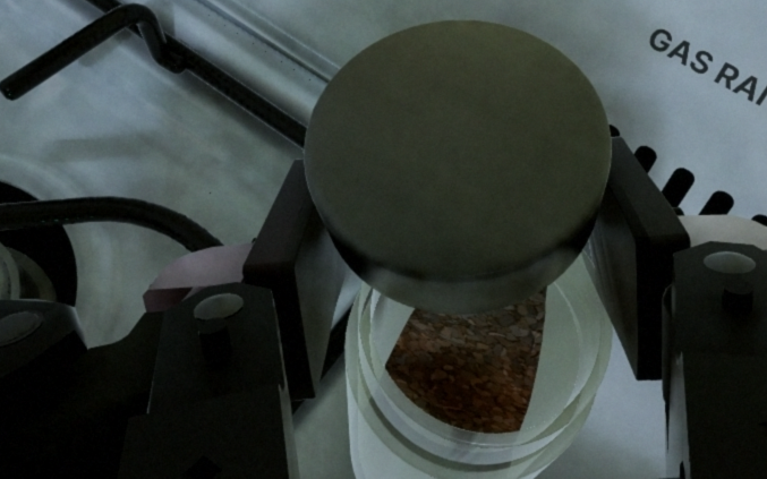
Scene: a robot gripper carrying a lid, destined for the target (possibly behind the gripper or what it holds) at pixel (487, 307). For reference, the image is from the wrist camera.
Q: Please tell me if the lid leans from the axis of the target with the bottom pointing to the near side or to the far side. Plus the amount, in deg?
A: 5 degrees to the far side

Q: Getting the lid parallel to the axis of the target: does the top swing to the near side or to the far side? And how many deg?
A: 5 degrees to the far side

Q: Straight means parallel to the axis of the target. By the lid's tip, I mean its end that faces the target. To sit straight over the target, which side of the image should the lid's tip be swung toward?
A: Left

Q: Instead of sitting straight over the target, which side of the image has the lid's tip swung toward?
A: Right

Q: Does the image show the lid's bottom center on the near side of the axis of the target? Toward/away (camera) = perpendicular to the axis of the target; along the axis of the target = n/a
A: no

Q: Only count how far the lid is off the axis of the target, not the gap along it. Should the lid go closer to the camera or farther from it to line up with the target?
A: Closer

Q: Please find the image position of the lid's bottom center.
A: [459, 180]

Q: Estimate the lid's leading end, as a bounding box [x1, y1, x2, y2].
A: [323, 70, 599, 316]

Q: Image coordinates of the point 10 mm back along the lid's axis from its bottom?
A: [456, 147]

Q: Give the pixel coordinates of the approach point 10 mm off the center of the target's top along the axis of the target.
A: [497, 280]

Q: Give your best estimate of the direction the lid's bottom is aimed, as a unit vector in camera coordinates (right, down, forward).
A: [0.06, 0.56, 0.83]

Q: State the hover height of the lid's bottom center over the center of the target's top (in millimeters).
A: 5.3

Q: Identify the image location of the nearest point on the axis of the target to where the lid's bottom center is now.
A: [492, 293]

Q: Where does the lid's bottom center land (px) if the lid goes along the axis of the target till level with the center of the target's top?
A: [455, 197]
